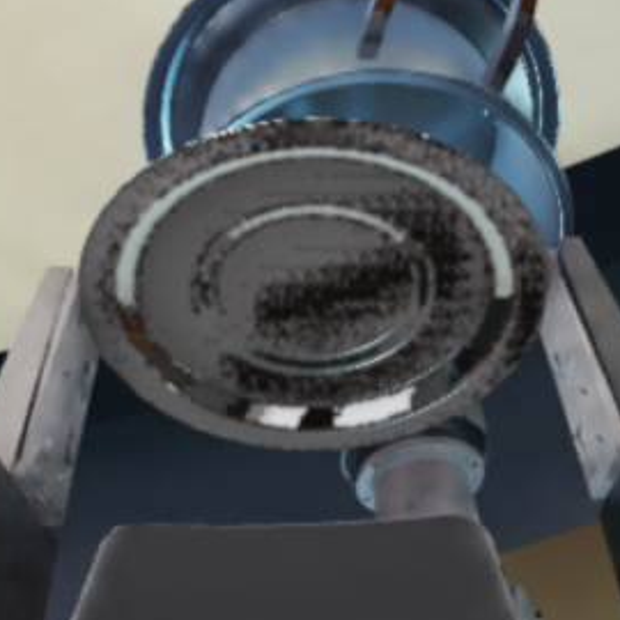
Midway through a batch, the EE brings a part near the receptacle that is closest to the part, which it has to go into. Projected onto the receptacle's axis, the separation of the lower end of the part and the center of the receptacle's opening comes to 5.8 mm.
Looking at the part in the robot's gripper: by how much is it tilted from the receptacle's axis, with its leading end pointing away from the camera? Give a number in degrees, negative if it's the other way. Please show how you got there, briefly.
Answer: Leading end at (314, 289)
10 mm back along its center line: (315, 334)
If it were straight, that would be at (315, 329)
The difference has a component of 4.9 px farther from the camera
At about 4.83 px/mm, that's 4.9 / 4.83 = 1.0 mm
Its rear end leans asin(1.0 / 10) = 6° that way, so its leading end points closer to the camera
=> -6

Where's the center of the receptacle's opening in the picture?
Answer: (373, 262)

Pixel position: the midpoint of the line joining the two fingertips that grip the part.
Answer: (314, 298)

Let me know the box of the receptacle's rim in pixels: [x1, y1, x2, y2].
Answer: [182, 86, 557, 392]

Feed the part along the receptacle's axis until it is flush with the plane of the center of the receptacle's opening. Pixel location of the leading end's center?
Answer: (313, 267)
